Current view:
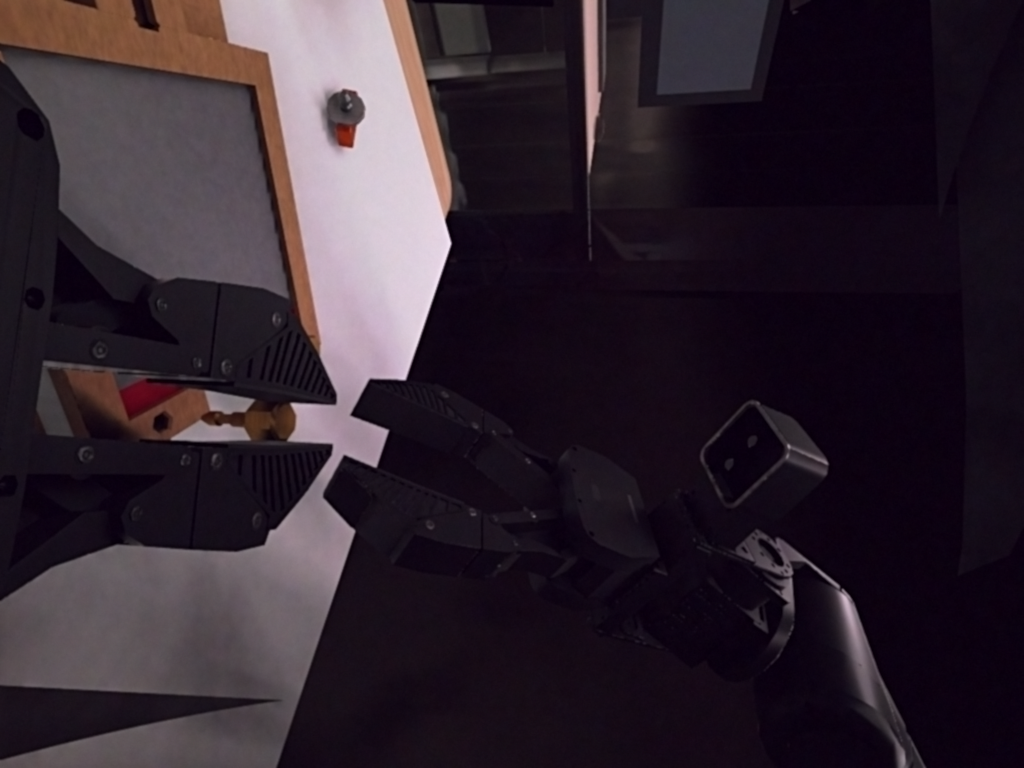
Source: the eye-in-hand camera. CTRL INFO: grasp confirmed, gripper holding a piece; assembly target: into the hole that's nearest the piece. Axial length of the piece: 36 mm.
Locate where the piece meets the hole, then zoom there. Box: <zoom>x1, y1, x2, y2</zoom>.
<zoom>100, 340, 260, 500</zoom>
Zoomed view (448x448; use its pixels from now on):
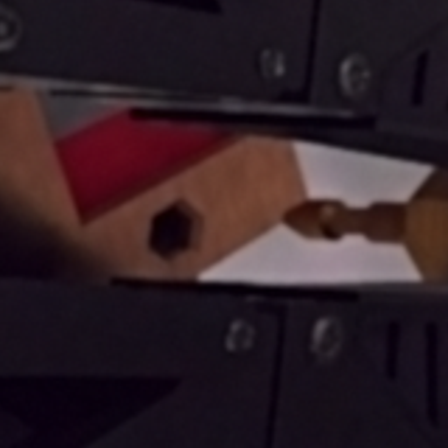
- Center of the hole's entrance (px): (176, 233)
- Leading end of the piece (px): (287, 218)
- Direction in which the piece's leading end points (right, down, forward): [-0.98, -0.03, 0.21]
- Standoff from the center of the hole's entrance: 13.5 mm
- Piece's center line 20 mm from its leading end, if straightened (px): (414, 226)
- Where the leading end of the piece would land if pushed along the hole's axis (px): (205, 212)

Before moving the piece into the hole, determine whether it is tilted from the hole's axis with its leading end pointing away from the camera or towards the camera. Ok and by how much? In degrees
Away, 1°

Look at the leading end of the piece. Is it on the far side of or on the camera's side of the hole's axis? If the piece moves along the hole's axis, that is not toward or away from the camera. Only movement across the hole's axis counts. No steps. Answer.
Far side

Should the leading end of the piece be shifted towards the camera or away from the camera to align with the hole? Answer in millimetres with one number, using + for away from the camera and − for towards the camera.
-4.4

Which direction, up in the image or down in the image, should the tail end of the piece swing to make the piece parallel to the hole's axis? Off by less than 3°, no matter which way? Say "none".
none
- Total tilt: 1°
